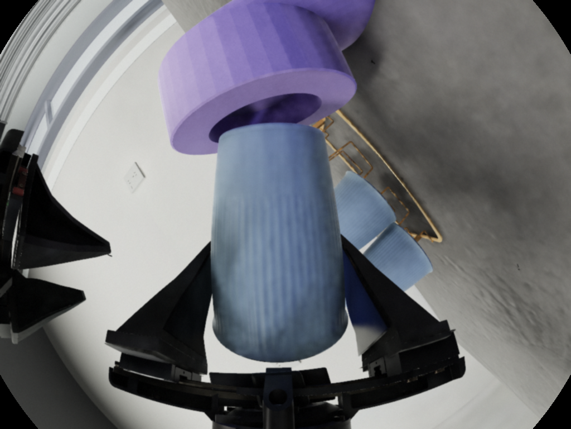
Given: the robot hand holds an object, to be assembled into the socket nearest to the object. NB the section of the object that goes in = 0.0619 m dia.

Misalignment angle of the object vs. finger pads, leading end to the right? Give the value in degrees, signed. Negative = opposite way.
-1

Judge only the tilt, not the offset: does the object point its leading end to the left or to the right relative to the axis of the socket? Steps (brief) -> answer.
Leading end at x=271, y=136
50 mm back along its center line: x=275, y=226
If it were straight, that would be at x=299, y=222
The difference has a component of 24.7 px to the left
At about 1.8 px/mm, that's 24.7 / 1.8 = 13.7 mm
Its back end leans asin(13.7 / 50) = 16° that way, so its leading end points to the right
Answer: right

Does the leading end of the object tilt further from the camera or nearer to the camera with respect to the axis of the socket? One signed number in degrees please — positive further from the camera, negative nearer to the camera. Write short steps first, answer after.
If it were straight, the object would be seen about 77° from end-on
It's seen about 77° from end-on
Its back end leans 77 - 77 = 0°
Answer: 0
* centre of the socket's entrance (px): x=266, y=121
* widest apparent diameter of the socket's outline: 118 px
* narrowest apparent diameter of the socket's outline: 35 px
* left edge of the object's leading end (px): x=221, y=140
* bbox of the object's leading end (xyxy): [219, 121, 324, 145]
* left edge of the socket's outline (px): x=212, y=141
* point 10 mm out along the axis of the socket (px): x=271, y=138
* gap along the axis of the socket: 8.1 mm
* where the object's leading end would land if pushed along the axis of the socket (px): x=267, y=123
